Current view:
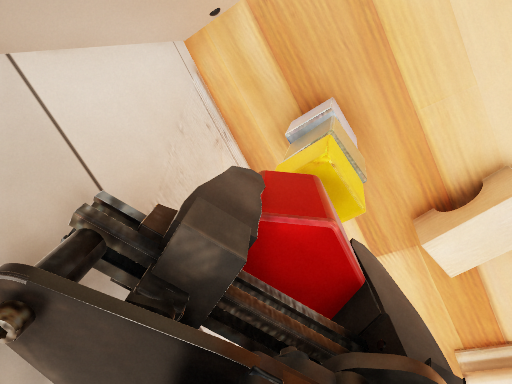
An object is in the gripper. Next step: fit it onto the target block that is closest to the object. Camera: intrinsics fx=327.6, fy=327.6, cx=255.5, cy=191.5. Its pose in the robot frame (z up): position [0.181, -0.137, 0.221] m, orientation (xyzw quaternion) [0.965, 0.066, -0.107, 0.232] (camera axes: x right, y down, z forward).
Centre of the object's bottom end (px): [284, 218]
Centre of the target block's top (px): [314, 201]
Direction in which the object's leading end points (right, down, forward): [0.06, -0.34, 0.94]
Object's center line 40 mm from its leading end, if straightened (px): [261, 290]
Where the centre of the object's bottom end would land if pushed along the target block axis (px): [287, 207]
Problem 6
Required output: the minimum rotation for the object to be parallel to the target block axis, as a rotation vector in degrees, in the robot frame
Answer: [7, -9, 0]
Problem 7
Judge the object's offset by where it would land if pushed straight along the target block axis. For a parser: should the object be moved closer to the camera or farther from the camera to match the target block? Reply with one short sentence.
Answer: It should be moved closer to the camera.
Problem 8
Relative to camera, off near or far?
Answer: Far
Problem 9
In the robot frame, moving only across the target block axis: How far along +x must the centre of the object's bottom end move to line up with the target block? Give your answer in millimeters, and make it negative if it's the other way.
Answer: 10.3
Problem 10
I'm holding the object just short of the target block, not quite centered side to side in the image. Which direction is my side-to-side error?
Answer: Leftward.
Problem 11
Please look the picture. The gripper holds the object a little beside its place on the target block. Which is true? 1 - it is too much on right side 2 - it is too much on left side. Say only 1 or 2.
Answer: 2
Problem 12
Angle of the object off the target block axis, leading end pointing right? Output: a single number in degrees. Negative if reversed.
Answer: -8.8
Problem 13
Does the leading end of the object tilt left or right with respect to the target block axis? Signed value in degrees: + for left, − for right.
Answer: 8.8
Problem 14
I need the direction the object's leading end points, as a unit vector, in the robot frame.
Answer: [-0.16, -0.13, -0.98]
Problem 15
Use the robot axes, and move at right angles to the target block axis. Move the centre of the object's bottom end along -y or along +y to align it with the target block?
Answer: +y
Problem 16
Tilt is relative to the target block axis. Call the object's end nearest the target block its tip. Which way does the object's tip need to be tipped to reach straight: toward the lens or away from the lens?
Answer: Toward the lens, by 8.2°.
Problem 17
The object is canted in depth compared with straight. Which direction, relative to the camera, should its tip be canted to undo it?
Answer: Toward the camera
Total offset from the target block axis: 11.4 mm
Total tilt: 12.0 degrees
